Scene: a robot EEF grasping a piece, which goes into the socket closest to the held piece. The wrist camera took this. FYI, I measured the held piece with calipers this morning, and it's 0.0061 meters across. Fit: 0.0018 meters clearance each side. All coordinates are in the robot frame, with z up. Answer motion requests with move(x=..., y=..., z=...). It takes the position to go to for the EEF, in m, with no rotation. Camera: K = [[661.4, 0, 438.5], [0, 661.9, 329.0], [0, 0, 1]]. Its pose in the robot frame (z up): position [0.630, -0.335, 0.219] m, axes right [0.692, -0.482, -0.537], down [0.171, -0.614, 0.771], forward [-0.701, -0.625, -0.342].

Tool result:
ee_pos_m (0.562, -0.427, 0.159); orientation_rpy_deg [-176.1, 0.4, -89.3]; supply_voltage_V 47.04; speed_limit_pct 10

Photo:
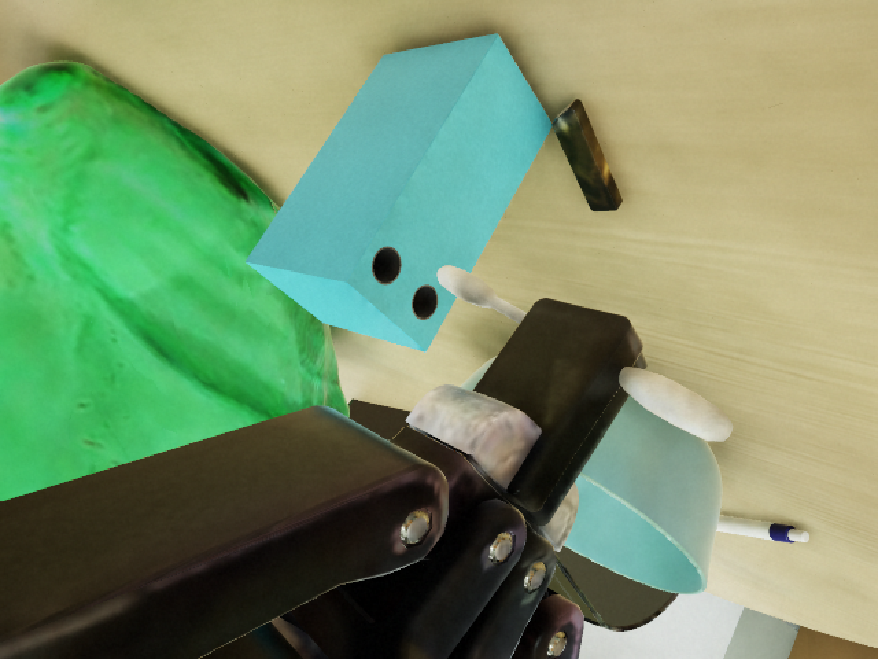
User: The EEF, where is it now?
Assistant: (0.562, -0.427, 0.159)
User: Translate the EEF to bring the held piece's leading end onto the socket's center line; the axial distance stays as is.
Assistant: move(x=0.562, y=-0.432, z=0.156)
